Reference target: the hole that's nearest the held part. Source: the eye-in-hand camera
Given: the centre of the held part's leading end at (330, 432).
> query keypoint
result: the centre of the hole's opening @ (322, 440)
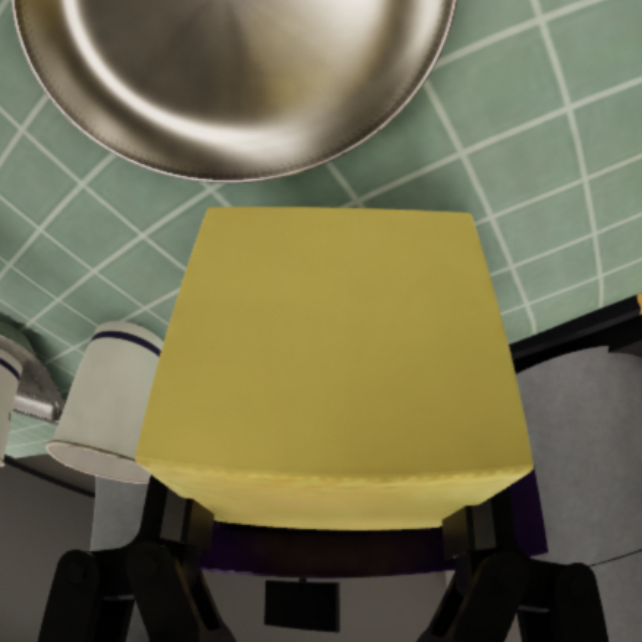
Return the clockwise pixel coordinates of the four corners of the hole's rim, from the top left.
(234, 359), (413, 355), (431, 528), (215, 529)

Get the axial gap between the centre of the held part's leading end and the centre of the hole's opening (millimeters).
9.6 mm

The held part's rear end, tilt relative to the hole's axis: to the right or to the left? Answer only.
Right

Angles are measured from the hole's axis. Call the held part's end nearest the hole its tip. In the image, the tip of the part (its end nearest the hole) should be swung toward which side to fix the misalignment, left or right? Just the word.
right

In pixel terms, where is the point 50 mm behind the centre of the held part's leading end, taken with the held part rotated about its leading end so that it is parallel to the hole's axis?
(320, 361)

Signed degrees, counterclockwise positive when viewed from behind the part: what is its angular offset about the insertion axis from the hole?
-2

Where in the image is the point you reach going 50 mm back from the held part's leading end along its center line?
(334, 360)
